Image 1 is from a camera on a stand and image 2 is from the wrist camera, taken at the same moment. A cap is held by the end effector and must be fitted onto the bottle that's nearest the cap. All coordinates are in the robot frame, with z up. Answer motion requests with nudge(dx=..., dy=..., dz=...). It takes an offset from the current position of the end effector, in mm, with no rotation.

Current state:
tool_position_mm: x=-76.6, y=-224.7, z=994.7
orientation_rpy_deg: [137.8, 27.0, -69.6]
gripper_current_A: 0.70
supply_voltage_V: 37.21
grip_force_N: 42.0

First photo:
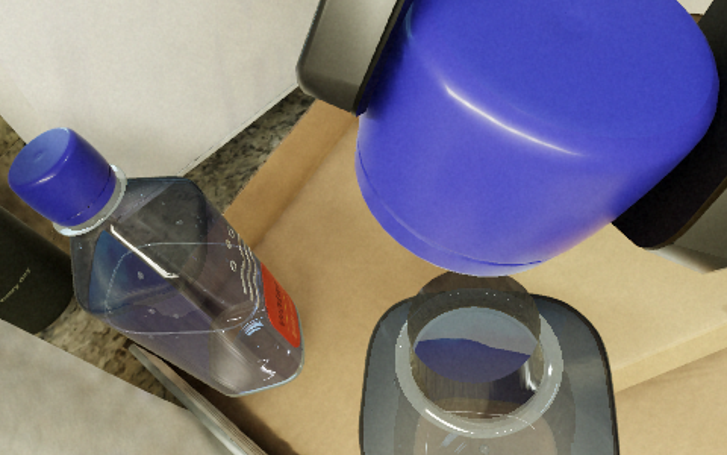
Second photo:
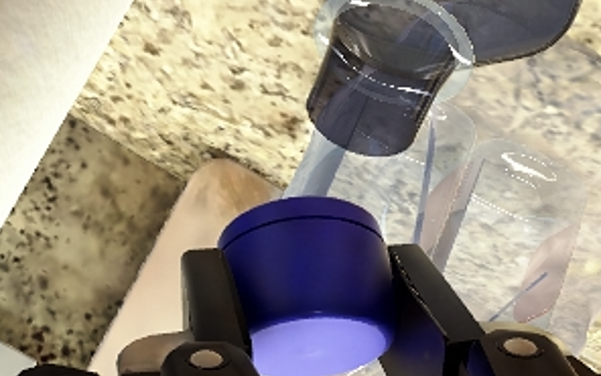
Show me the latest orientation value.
[137.8, 27.0, -69.6]
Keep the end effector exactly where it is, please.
nudge(dx=0.0, dy=0.0, dz=0.0)
